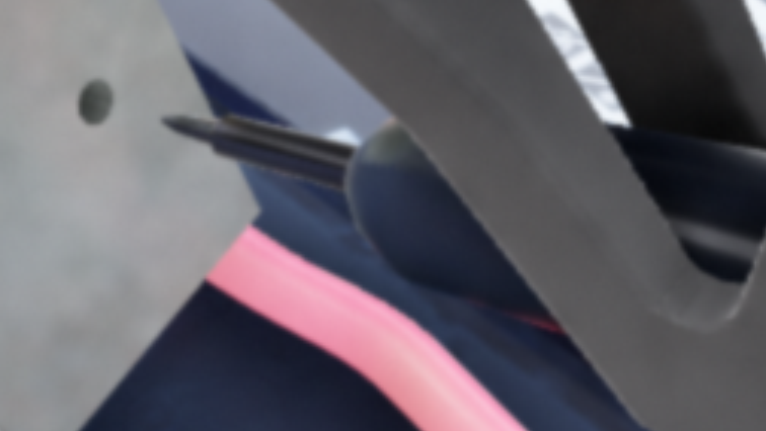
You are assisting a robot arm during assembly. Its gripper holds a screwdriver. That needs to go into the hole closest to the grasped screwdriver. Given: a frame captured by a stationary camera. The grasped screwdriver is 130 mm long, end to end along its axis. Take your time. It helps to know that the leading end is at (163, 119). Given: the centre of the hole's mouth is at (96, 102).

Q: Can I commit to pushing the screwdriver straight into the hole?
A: Yes. It's lined up and straight, so push it straight in.
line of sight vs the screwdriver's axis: 47°

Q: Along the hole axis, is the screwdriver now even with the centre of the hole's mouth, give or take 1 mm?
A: no
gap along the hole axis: 12 mm
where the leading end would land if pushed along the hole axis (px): (95, 103)
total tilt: 1°
